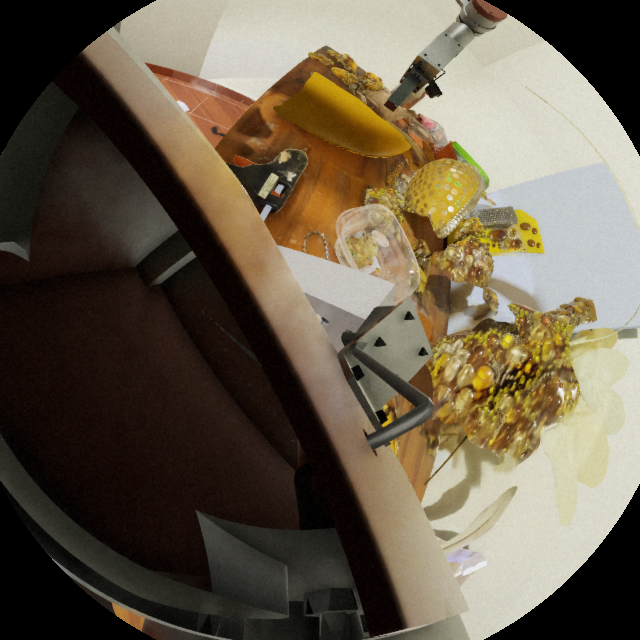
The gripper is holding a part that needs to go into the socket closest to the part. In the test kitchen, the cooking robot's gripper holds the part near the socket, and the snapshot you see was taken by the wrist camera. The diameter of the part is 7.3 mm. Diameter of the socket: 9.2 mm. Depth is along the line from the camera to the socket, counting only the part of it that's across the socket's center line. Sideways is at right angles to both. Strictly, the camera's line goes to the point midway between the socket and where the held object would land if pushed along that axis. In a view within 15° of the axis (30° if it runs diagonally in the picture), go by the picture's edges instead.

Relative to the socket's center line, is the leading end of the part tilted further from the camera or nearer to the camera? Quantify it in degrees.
Unclear from this view: probably between 22.0 deg nearer and 6.0 deg further. I'd look again from closer, or from another side.
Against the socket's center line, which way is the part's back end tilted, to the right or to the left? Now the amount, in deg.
Hard to tell from this view: somewhere between 22.0 deg left and 5.0 deg right. A closer look or another angle would help.
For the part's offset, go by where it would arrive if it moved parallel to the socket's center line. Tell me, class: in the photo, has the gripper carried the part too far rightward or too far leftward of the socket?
It has carried it too far leftward.
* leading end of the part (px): [318, 317]
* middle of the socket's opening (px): [324, 321]
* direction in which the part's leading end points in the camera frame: [0.71, -0.53, 0.46]
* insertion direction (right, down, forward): [0.61, -0.66, 0.44]
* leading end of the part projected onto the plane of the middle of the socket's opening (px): [319, 316]
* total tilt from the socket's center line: 9.4 deg
